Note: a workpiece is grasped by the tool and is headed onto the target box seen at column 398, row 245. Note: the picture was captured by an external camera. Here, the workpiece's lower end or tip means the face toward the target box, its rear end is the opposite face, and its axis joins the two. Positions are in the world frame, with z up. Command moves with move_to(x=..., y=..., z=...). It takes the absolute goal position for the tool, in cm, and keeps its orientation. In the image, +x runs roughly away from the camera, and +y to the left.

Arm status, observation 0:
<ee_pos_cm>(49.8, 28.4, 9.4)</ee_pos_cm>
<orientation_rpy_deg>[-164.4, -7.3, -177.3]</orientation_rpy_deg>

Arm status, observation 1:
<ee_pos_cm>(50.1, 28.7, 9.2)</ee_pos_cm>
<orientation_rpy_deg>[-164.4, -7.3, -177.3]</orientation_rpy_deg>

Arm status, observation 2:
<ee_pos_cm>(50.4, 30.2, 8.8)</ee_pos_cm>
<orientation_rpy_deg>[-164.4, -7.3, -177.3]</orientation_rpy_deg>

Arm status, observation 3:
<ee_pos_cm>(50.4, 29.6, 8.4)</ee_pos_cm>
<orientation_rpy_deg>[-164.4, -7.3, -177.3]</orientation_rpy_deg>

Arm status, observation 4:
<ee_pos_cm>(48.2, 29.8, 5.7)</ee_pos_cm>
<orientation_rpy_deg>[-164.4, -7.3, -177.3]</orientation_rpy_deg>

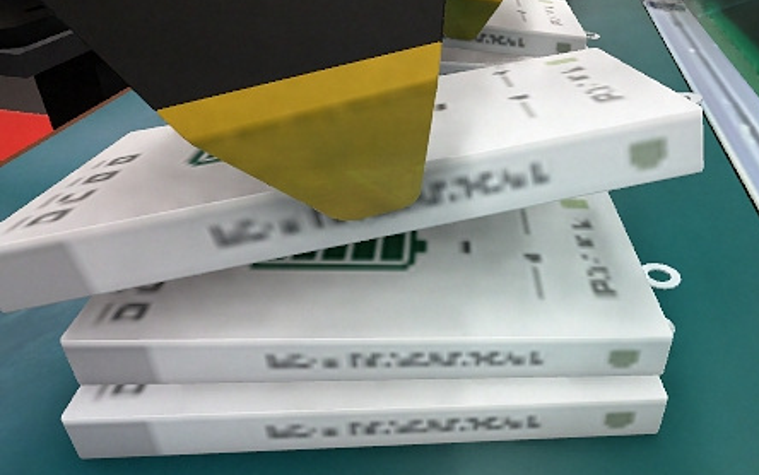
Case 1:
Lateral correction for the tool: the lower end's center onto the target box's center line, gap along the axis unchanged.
move_to(x=48.8, y=29.4, z=5.7)

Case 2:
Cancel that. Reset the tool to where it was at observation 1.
move_to(x=50.1, y=28.7, z=9.2)

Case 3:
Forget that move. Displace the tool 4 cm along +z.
move_to(x=48.2, y=29.8, z=9.7)
